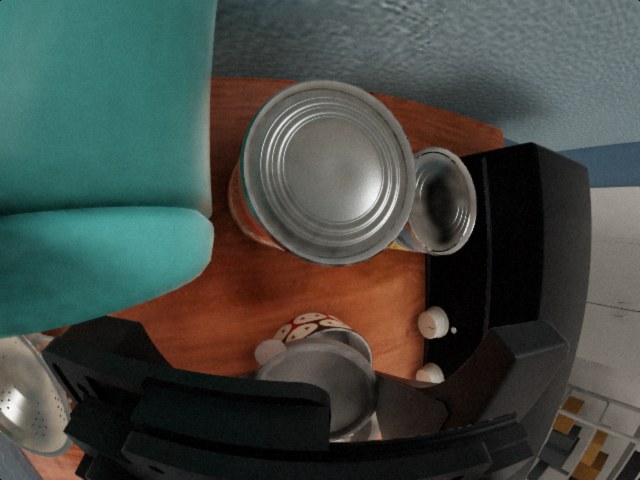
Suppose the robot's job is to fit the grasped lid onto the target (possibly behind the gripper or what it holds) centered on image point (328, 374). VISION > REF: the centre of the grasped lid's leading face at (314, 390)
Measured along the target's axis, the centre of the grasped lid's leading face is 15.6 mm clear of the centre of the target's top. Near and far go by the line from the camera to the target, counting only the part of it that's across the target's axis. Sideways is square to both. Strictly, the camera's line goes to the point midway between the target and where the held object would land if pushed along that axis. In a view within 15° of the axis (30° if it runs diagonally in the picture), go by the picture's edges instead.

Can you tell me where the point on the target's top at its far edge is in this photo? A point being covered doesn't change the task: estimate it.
(350, 402)
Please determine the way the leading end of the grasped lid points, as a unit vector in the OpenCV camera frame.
[0.01, -0.05, 1.00]
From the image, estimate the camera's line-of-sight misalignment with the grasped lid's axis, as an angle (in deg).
34
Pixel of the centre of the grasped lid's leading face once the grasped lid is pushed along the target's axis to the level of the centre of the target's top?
(305, 377)
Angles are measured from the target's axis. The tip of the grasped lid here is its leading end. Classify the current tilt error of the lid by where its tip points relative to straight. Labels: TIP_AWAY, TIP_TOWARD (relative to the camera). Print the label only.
TIP_AWAY
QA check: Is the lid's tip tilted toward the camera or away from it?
The tip is tilted 12° away from the camera.
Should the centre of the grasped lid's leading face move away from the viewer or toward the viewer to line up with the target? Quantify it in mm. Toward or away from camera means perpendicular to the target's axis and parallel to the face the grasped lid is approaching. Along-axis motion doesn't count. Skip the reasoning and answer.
8 mm away
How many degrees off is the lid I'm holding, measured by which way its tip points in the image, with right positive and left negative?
19°
